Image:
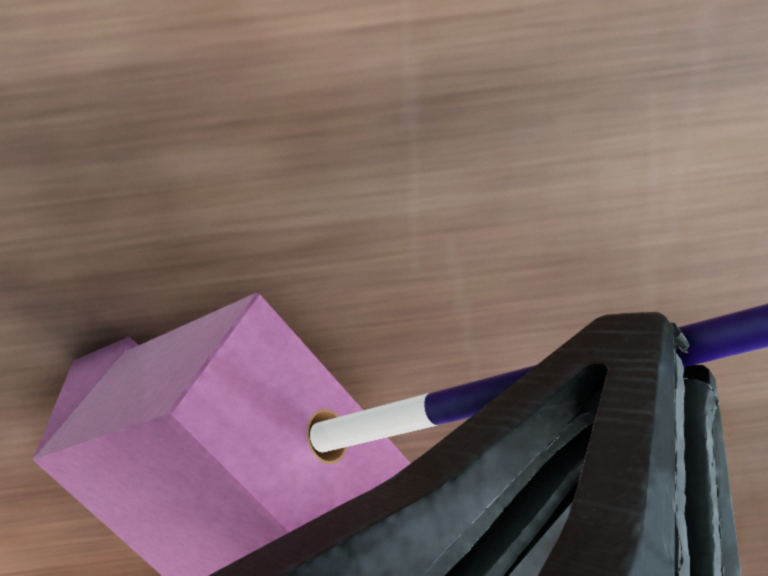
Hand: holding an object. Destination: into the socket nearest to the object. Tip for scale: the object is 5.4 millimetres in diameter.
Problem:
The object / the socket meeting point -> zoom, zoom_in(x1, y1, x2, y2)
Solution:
zoom_in(250, 330, 450, 530)
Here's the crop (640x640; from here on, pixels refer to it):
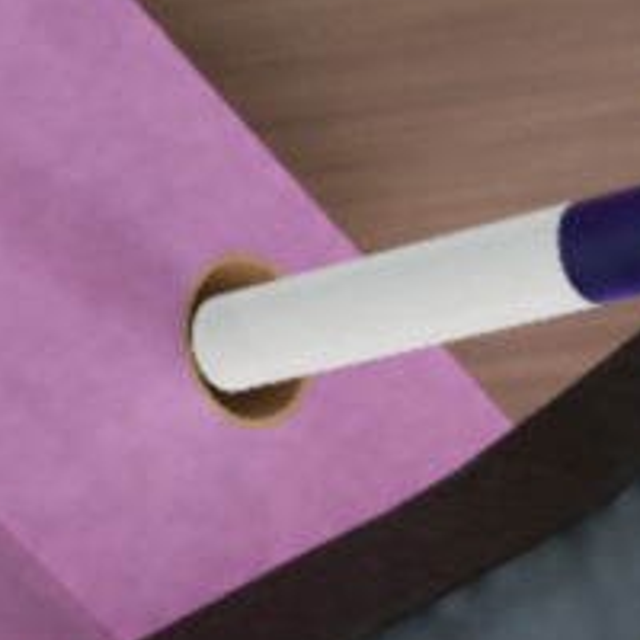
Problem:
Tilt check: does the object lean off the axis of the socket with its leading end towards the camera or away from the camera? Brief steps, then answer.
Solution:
If it were straight, the object would be seen about 43° from end-on
It's seen about 47° from end-on
Its rear end leans 47 - 43 = 4° away from the camera, so its leading end points towards the camera
So: towards
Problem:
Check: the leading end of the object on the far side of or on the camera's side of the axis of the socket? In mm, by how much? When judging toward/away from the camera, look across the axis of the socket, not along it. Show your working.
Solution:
Leading end at (226, 343), socket at (248, 340)
Gap along the axis ≈ 0.9 mm
Pushed straight in, it lands at (215, 346)
Its miss has a component of 33.3 px towards the camera
Scale that way ≈ 12.9 px/mm
Offset = 33.3 / 12.9 = 2.6 mm
So: 2.6 mm to the camera's side
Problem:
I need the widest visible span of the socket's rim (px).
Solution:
159
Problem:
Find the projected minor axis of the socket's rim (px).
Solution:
115
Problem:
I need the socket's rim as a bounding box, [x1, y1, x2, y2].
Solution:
[188, 261, 306, 420]
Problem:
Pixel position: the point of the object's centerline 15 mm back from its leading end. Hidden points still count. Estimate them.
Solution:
(427, 293)
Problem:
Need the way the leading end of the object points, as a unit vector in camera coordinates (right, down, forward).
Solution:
[-0.76, 0.28, 0.59]
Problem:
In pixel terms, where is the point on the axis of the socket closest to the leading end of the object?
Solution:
(258, 337)
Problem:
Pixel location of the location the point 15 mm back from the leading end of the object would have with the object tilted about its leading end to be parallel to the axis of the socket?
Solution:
(413, 295)
